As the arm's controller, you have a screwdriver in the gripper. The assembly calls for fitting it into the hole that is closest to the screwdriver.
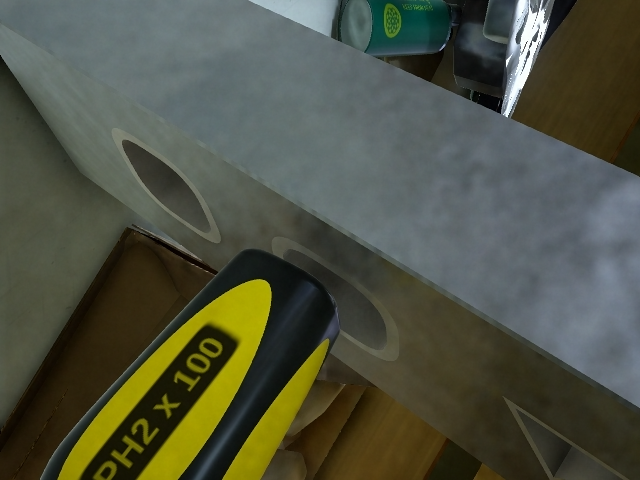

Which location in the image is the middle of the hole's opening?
(334, 301)
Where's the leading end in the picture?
(298, 281)
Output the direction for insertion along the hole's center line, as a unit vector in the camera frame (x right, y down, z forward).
[0.63, -0.69, 0.36]
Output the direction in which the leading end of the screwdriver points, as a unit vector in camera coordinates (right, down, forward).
[0.54, -0.74, 0.40]
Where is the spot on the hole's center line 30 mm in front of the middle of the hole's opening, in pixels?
(237, 413)
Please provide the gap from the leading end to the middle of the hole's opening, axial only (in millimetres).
6
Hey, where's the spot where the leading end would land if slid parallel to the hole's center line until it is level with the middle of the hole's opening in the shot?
(319, 258)
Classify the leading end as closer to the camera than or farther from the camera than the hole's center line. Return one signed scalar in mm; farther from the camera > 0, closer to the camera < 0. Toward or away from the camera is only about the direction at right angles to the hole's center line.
-14
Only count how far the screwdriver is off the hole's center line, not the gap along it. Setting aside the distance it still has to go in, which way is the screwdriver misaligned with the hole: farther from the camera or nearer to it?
Nearer
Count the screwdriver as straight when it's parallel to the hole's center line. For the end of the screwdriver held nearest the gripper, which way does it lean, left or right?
right
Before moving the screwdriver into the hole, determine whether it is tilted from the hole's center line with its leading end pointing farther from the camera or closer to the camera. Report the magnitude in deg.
2° farther
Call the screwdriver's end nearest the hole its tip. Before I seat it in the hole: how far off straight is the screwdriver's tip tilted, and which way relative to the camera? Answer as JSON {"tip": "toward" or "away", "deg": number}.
{"tip": "away", "deg": 2}
